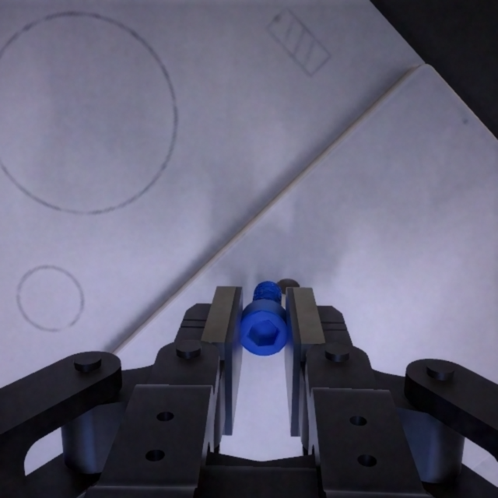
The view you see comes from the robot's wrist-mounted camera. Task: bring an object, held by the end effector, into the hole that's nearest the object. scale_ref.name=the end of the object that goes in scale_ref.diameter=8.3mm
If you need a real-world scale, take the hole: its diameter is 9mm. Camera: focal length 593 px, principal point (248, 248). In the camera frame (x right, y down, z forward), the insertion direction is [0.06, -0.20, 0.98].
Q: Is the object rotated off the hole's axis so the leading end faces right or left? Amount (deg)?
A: 0°

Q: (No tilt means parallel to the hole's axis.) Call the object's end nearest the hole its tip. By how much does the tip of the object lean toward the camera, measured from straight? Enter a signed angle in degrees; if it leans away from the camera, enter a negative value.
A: 6°
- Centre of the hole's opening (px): (287, 293)
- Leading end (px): (267, 293)
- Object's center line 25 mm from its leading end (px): (263, 328)
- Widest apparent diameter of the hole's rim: 29 px
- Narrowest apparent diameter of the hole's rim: 28 px
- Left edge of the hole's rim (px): (272, 292)
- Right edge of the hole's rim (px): (302, 294)
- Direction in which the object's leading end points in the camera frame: [0.08, -0.29, 0.95]
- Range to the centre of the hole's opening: 18.3 cm
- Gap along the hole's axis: 4.6 mm
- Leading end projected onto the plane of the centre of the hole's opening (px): (268, 289)
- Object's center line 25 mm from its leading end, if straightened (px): (264, 319)
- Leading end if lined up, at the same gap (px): (287, 297)
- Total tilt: 6°
